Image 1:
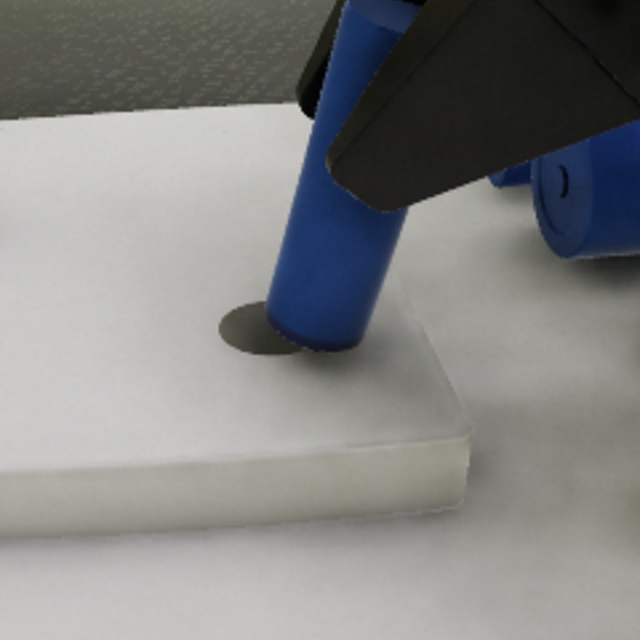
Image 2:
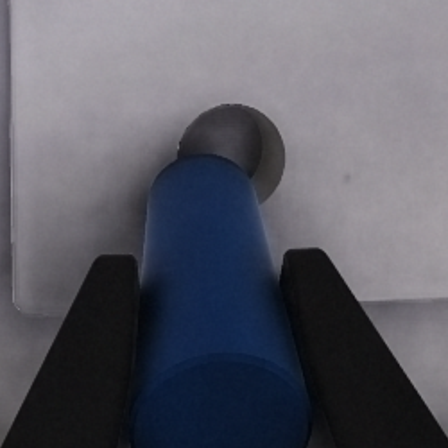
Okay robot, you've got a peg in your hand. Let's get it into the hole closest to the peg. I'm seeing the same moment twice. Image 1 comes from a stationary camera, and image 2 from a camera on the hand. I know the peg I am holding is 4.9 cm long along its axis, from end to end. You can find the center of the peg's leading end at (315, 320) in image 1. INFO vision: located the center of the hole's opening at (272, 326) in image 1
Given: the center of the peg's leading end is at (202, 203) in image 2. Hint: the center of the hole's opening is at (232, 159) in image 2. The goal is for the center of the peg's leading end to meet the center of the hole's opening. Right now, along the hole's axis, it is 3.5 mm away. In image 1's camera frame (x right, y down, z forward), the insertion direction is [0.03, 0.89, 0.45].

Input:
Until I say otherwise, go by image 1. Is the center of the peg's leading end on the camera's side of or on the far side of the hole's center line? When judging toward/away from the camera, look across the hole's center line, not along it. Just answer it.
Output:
camera's side
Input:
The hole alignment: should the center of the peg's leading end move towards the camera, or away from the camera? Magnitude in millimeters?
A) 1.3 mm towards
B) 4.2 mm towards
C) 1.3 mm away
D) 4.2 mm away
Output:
D
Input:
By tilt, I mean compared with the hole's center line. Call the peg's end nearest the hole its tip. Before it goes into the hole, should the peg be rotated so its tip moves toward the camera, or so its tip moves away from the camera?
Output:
It should be rotated so its tip moves toward the camera.
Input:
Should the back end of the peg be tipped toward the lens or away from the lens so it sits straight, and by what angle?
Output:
Away from the lens, 6°
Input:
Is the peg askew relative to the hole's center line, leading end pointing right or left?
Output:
left
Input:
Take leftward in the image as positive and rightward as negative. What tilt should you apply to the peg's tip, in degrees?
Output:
-13°
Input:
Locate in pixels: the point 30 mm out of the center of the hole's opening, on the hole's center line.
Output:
(270, 145)
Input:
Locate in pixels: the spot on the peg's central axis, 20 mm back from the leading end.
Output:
(349, 208)
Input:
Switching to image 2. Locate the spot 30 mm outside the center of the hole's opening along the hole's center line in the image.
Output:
(290, 198)
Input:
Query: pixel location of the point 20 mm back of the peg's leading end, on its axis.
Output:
(208, 269)
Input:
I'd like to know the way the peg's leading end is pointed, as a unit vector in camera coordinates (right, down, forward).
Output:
[-0.10, -0.39, 0.91]
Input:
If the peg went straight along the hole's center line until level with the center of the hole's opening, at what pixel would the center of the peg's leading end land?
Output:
(198, 198)
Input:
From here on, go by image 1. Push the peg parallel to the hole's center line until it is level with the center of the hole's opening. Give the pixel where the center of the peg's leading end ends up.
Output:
(314, 340)
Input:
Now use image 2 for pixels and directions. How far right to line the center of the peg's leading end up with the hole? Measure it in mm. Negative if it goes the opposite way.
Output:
5.3
